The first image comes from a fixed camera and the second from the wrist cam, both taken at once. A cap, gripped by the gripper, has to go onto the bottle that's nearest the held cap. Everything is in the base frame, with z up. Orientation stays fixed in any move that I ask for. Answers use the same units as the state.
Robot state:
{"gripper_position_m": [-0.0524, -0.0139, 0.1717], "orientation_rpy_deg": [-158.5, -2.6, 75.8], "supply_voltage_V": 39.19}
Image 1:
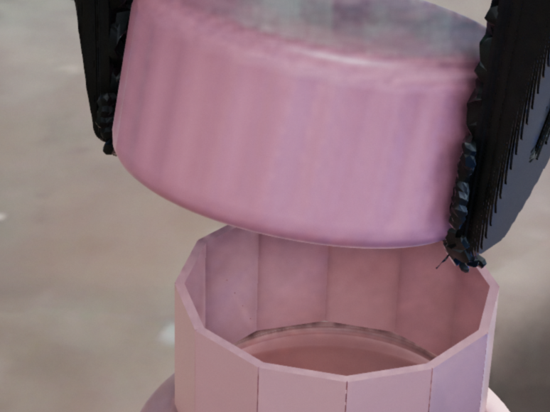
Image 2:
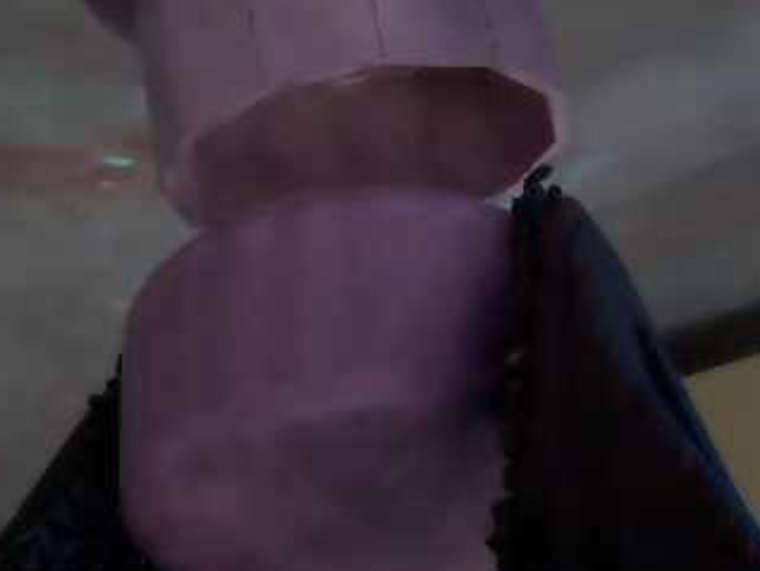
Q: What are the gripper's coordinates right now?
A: [-0.0524, -0.0139, 0.1717]
